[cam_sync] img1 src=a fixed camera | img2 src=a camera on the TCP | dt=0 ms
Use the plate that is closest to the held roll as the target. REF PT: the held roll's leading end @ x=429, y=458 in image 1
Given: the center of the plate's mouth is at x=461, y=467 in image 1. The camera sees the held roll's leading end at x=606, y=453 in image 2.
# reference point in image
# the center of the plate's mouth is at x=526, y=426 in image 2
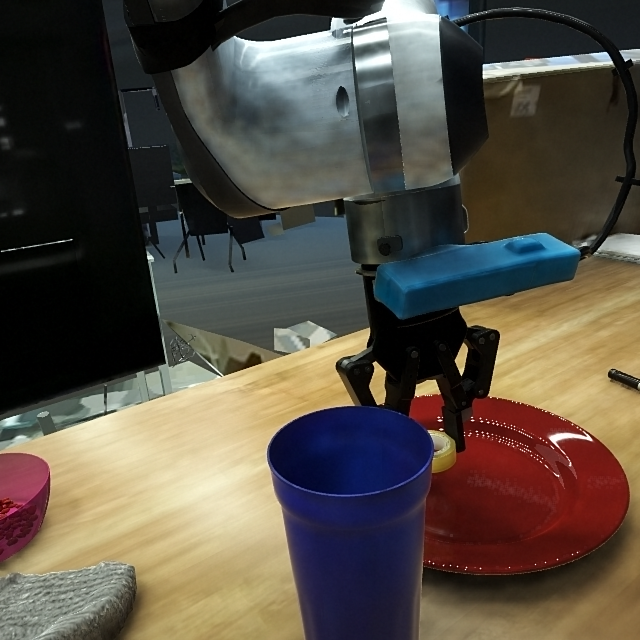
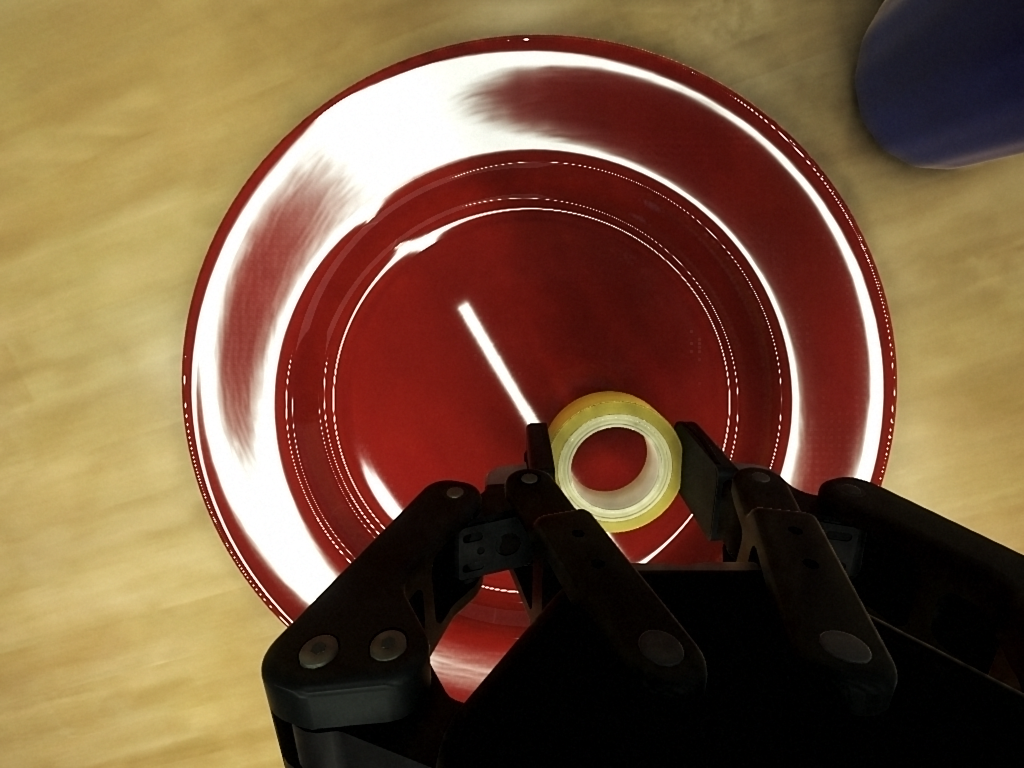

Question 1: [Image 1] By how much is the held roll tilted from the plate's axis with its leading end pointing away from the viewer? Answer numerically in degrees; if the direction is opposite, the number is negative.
1
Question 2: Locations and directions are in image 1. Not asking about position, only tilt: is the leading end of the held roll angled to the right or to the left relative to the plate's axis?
Right
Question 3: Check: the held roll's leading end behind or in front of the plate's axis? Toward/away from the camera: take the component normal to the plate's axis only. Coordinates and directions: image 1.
In front
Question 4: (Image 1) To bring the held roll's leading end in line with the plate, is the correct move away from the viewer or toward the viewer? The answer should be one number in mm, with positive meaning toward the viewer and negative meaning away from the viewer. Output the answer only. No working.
-9.3
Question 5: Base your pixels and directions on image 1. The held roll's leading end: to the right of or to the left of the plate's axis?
Left
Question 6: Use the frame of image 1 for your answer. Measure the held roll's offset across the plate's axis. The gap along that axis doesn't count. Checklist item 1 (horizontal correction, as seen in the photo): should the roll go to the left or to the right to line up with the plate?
Right
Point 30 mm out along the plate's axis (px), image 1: x=462, y=437
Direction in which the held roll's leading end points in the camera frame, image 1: [0.13, 0.94, 0.32]
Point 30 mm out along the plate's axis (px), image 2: x=524, y=452
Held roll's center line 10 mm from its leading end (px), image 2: x=612, y=464
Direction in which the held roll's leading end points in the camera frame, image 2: [0.00, -0.21, 0.98]
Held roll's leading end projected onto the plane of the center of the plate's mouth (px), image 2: x=601, y=441
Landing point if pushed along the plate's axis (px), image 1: x=429, y=471
